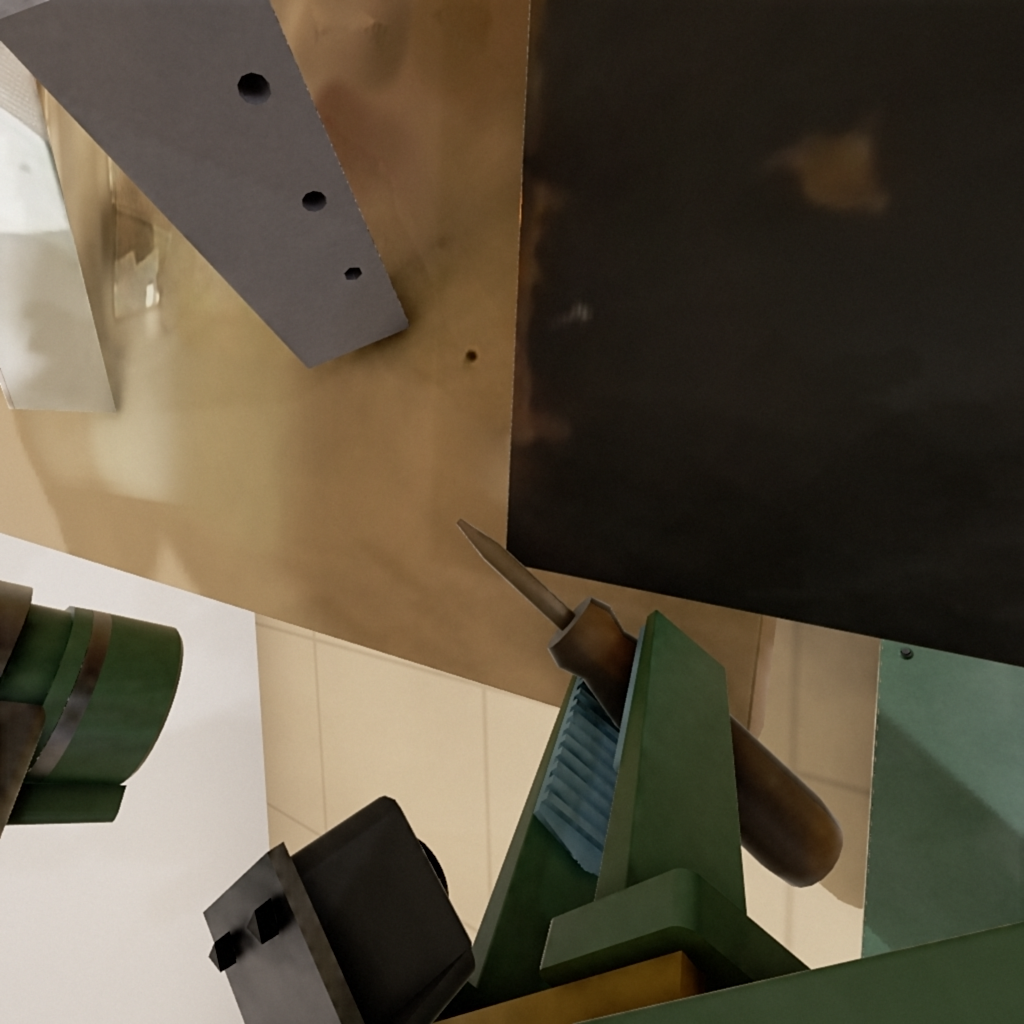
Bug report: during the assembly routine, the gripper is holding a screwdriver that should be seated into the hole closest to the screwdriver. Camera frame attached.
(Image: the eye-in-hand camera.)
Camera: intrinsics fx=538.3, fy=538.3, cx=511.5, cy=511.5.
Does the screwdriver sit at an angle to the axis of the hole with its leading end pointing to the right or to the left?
Left
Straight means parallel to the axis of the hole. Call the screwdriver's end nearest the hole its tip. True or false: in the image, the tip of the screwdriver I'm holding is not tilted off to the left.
False
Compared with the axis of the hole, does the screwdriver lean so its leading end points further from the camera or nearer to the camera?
Nearer
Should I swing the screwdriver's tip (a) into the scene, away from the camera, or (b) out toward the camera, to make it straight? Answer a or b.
a
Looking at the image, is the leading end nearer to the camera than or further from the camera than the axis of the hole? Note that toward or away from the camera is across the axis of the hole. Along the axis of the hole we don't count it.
Further
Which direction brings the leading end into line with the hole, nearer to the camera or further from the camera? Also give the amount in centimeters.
Nearer, 0.68 cm
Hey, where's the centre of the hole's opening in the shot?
(314, 201)
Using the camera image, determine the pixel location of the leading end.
(458, 520)
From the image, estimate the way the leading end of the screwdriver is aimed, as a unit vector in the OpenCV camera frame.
[-0.74, -0.67, 0.06]
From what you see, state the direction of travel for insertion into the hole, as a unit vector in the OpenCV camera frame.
[-0.40, -0.90, 0.17]
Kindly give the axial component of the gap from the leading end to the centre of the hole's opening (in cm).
10.25 cm
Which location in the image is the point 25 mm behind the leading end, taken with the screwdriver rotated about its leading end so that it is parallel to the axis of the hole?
(494, 606)
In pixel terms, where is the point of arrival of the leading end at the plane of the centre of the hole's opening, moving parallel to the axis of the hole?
(330, 215)
